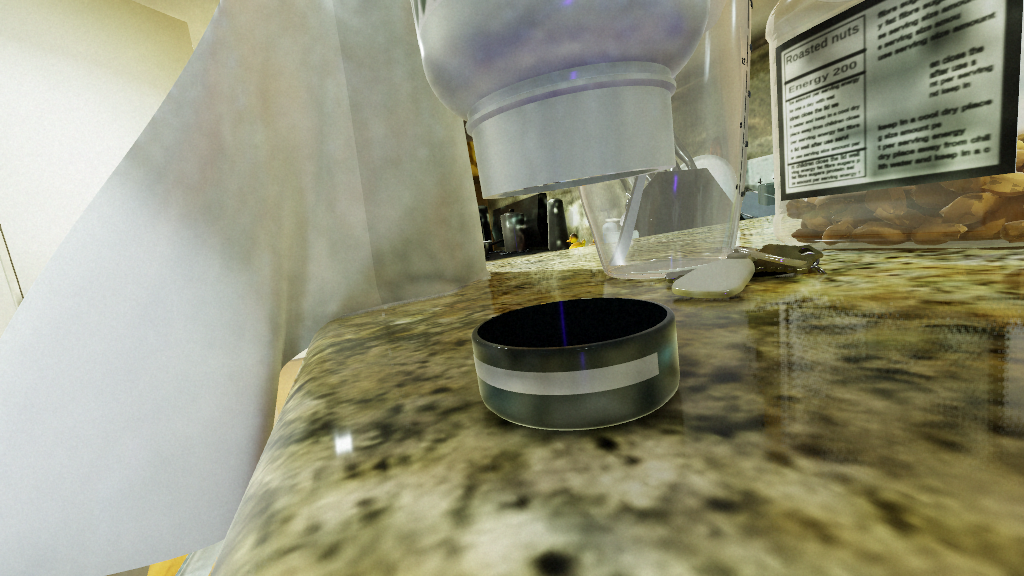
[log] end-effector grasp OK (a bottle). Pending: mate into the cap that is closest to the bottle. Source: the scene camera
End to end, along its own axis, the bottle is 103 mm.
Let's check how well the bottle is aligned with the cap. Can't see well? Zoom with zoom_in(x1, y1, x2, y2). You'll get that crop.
zoom_in(430, 0, 950, 520)
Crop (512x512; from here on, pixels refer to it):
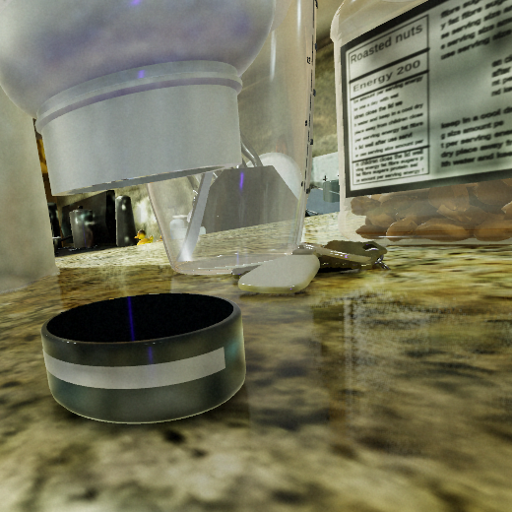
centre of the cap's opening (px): (136, 313)
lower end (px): (142, 181)
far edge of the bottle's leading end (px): (141, 184)
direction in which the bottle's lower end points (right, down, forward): [0.16, 0.97, 0.19]
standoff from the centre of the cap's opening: 26.2 mm
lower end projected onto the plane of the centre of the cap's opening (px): (156, 308)

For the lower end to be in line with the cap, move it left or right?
left

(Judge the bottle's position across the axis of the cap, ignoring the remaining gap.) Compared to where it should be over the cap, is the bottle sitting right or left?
right

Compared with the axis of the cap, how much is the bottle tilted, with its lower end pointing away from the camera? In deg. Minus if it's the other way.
3

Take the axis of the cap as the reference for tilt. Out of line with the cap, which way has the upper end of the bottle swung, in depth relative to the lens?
Toward the lens
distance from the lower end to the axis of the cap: 5.0 mm
